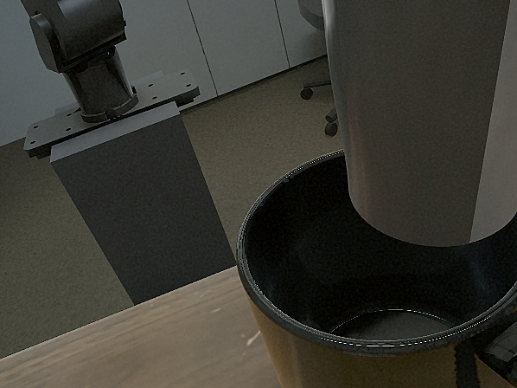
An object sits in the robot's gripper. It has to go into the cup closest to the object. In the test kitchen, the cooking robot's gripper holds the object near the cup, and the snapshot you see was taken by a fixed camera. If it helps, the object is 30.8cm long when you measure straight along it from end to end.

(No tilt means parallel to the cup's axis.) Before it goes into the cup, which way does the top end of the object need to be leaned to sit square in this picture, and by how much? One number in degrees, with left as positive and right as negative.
5°
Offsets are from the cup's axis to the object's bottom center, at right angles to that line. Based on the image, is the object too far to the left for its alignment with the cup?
No
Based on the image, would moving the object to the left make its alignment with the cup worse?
No
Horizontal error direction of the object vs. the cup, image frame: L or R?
R
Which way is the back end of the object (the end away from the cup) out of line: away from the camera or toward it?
Toward it
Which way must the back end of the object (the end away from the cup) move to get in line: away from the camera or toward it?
Away from the camera
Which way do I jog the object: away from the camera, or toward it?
away
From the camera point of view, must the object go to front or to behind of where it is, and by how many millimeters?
To behind, 0.8 mm
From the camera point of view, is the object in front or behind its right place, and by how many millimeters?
In front, 0.8 mm
